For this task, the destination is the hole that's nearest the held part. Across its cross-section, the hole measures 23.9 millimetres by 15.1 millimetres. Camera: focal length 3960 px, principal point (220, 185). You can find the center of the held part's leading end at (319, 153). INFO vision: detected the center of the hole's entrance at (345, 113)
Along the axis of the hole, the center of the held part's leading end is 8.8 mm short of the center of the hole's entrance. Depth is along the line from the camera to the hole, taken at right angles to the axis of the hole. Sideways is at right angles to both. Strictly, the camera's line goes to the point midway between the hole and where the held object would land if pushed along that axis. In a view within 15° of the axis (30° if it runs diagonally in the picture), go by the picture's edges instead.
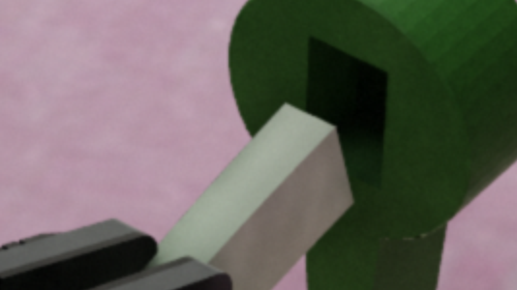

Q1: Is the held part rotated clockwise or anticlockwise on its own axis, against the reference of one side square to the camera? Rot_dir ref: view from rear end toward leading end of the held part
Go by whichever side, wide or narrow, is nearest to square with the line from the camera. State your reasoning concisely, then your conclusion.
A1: Across its leading end, its midline runs from (294, 141) to (344, 165)
Square to the camera, that would run from (295, 132) to (343, 173)
So it's rolled about 31° anticlockwise
Final answer: Anticlockwise
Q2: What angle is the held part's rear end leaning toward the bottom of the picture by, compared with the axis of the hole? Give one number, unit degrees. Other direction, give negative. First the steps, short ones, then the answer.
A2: Leading end at (319, 153)
20 mm back along its center line: (244, 241)
If it were straight, that would be at (242, 218)
The difference has a component of 19.4 px toward the bottom of the picture
At about 6.52 px/mm, that's 19.4 / 6.52 = 3.0 mm
Its rear end leans asin(3.0 / 20) = 9° that way, so its leading end points toward the top of the picture
Final answer: 9
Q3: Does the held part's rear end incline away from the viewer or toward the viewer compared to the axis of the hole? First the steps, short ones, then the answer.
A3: Leading end at (319, 153)
20 mm back along its center line: (244, 241)
If it were straight, that would be at (242, 218)
The difference has a component of 17.6 px away from the viewer
At about 3.99 px/mm, that's 17.6 / 3.99 = 4.4 mm
Its rear end leans asin(4.4 / 20) = 13° that way, so its leading end points toward the viewer
Final answer: Away
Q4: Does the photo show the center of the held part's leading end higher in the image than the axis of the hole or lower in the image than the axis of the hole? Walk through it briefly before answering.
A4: Leading end at (319, 153), hole at (345, 113)
Gap along the axis ≈ 8.8 mm
Pushed straight in, it lands at (352, 125)
Its miss has a component of 14.0 px toward the bottom of the picture
Scale that way ≈ 6.35 px/mm
Offset = 14.0 / 6.35 = 2.2 mm
Final answer: Lower
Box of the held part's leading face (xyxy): [284, 102, 353, 202]
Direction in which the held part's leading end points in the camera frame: [0.59, -0.69, 0.42]
